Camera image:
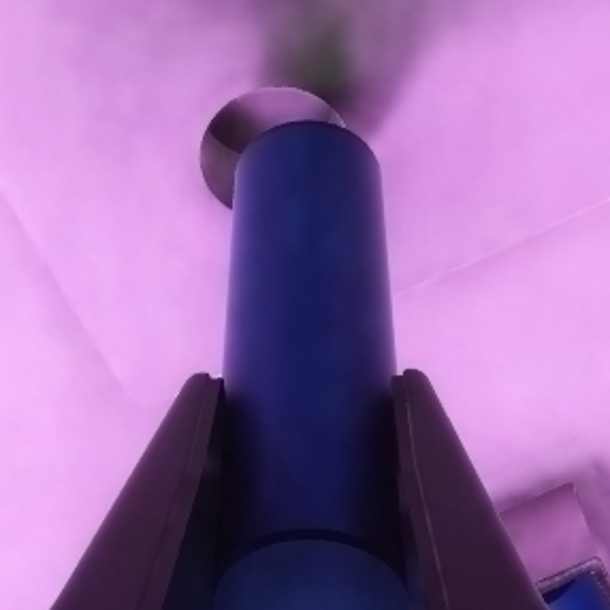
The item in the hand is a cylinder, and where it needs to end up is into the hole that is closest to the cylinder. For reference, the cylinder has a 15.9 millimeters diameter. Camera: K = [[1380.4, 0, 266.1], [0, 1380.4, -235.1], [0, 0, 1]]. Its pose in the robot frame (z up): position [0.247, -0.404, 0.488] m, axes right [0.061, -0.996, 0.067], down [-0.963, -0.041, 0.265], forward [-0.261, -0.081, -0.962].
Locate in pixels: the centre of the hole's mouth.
(275, 155)
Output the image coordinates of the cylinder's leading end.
(308, 177)
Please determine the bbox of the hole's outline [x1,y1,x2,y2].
[200, 87, 348, 220]
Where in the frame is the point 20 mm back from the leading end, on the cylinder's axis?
(309, 315)
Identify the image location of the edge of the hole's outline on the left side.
(200, 167)
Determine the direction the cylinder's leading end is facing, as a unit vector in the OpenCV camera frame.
[0.02, -0.38, 0.92]
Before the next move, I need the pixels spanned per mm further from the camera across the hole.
7.7
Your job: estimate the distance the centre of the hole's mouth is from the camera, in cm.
16.6 cm
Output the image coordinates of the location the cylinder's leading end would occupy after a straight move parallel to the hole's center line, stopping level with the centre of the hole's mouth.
(300, 133)
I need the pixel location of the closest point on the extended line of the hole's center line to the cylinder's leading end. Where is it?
(281, 200)
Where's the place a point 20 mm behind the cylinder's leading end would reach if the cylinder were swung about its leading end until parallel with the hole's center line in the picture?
(328, 294)
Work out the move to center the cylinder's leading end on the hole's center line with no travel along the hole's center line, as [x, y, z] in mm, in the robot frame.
[-2.9, 2.8, 0.0]
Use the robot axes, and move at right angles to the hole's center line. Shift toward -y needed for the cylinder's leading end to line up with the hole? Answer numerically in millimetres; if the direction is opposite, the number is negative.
-2.8
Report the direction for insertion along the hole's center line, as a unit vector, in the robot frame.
[0.00, 0.00, -1.00]
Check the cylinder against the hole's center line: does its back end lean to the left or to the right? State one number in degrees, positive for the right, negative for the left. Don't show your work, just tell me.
-6
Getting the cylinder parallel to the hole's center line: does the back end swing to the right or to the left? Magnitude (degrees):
Right, 6°
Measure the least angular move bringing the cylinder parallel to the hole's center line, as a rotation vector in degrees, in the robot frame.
[5, 7, 0]
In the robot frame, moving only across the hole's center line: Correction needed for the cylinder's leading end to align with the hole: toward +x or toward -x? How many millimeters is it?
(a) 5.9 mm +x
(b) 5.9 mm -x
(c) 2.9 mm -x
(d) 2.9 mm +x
c
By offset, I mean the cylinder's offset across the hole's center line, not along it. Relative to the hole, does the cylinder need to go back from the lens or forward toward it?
Back from the lens, 2.3 mm.
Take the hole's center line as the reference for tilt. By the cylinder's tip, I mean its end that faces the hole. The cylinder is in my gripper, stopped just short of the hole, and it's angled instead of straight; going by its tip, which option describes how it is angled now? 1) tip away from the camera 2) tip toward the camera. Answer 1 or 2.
2
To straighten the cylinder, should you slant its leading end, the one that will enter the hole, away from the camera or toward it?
away
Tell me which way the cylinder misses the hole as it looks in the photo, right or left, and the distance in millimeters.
Right, 3.3 millimeters
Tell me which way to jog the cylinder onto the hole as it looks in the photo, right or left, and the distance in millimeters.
Left, 3.3 millimeters
